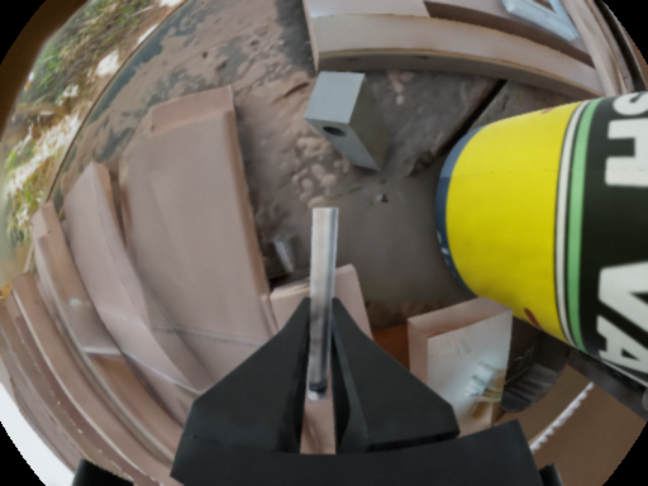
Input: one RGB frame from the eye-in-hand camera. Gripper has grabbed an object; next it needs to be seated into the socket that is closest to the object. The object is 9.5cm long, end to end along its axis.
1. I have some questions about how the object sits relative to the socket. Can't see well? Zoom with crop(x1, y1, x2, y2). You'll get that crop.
crop(220, 70, 430, 280)
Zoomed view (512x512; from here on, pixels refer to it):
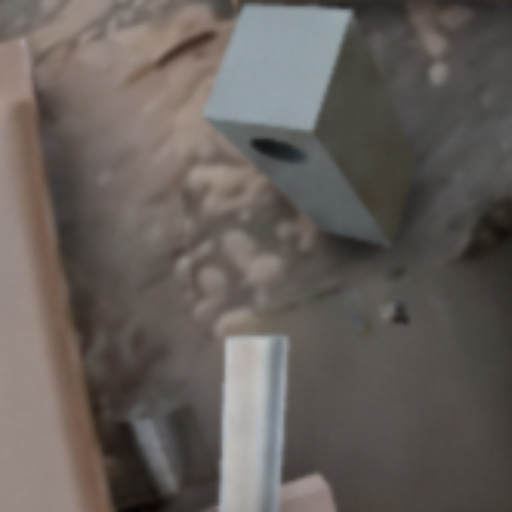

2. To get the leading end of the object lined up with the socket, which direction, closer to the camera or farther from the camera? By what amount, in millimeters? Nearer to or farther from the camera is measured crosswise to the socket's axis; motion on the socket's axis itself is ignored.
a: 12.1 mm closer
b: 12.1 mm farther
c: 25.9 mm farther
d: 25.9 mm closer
b

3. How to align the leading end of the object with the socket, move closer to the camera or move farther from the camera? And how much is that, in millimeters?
Farther, 12.1 mm

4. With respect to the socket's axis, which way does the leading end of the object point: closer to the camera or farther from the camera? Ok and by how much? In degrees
Farther, 0.9 degrees

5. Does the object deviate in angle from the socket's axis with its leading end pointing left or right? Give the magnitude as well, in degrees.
Left, 14.8 degrees

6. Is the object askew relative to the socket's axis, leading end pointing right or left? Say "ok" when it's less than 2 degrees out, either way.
Left
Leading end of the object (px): (257, 334)
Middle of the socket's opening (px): (279, 151)
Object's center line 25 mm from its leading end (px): (251, 477)
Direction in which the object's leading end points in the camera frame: [0.04, -0.99, -0.11]
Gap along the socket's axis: 36.3 mm
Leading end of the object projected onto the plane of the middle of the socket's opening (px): (317, 141)
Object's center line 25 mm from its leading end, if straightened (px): (215, 471)
